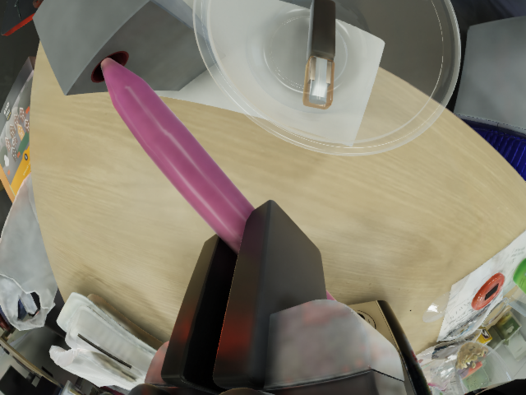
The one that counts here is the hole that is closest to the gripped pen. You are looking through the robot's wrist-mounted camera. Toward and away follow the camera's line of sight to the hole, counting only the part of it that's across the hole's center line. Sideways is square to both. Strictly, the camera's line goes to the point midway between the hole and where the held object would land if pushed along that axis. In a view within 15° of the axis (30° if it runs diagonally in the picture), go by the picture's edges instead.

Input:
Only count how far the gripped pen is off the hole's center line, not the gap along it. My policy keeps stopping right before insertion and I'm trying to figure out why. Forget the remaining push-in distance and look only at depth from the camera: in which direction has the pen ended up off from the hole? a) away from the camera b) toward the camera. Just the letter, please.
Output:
b
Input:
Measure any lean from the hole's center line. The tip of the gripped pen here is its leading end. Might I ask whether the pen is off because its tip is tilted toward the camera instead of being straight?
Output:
No
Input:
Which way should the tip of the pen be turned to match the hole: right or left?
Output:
Right
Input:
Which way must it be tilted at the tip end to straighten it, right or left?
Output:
right
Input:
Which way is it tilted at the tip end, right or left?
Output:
left
